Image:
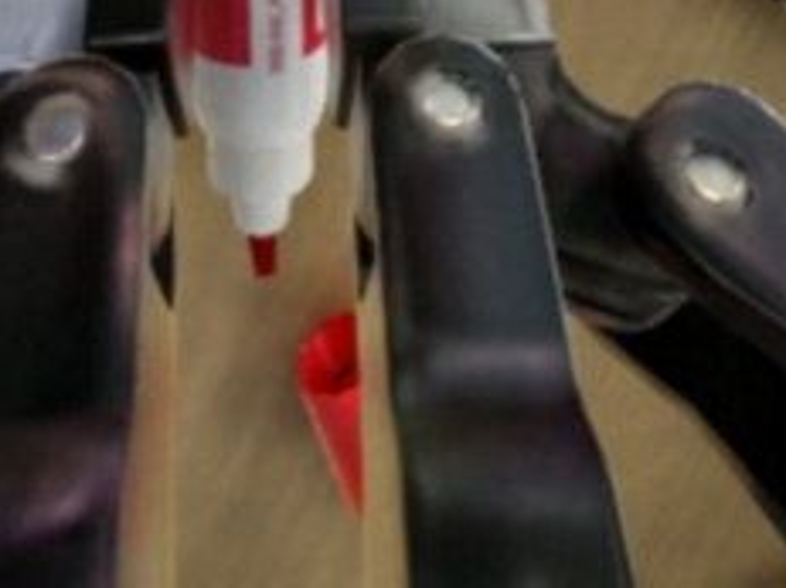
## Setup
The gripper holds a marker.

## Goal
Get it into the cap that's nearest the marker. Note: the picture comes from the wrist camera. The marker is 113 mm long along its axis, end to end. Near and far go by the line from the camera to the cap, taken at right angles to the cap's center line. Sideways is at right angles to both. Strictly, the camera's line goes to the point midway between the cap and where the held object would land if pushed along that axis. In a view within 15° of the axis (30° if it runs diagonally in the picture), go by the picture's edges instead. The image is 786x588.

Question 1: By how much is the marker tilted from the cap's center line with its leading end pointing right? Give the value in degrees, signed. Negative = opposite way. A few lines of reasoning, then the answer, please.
Leading end at [264, 270]
30 mm back along its center line: [260, 45]
If it were straight, that would be at [158, 73]
The difference has a component of 102.3 px right
At about 8.6 px/mm, that's 102.3 / 8.6 = 11.9 mm
Its back end leans asin(11.9 / 30) = 23° that way, so its leading end points left
=> -23

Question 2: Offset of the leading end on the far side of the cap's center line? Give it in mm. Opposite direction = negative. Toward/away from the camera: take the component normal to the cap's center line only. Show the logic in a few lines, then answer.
Leading end at [264, 270], cap at [343, 353]
Gap along the axis ≈ 30.8 mm
Pushed straight in, it lands at [362, 453]
Its miss has a component of 91.7 px to the near side
Scale that way ≈ 5.58 px/mm
Offset = 91.7 / 5.58 = 16.4 mm
=> -16.4
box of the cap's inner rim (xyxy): [301, 313, 385, 396]
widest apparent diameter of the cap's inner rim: 98 px
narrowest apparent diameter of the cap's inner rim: 66 px
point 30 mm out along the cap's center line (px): [259, 193]
